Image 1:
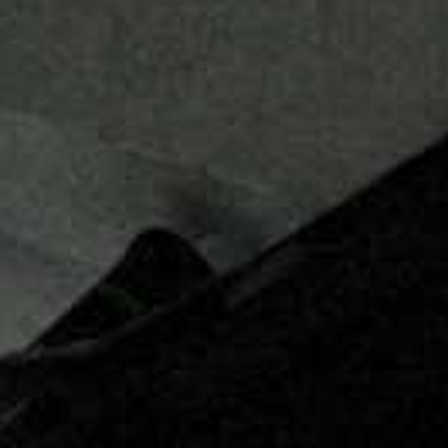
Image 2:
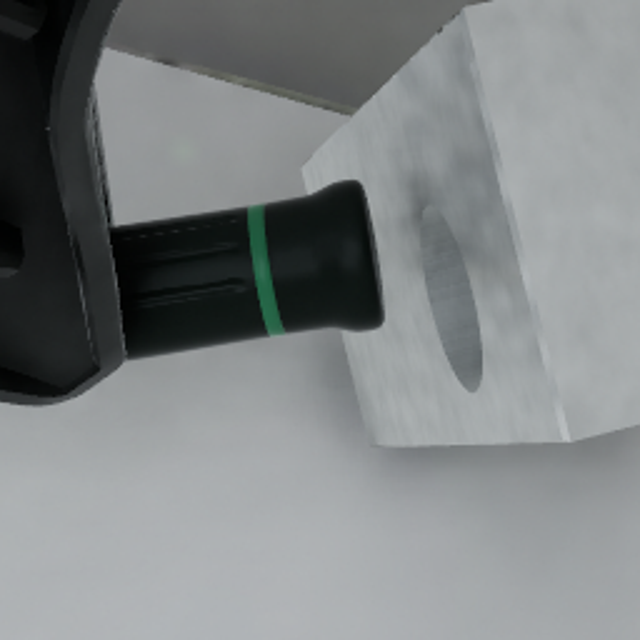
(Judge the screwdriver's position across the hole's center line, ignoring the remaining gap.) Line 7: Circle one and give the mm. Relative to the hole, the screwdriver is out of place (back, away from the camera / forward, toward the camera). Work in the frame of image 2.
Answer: Back, away from the camera, 8.2 mm
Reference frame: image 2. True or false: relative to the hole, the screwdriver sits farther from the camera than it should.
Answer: True
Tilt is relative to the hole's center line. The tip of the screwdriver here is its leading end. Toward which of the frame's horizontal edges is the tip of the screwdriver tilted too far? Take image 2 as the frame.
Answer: Toward the bottom edge
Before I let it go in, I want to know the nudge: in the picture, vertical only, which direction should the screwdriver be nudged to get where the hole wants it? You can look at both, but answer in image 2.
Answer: Down
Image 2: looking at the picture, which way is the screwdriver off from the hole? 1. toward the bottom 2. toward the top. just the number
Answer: 2
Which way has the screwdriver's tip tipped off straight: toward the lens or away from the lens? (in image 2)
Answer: Toward the lens, by 13°.
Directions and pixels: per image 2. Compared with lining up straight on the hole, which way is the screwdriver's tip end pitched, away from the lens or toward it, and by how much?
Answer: Toward the lens, 13°
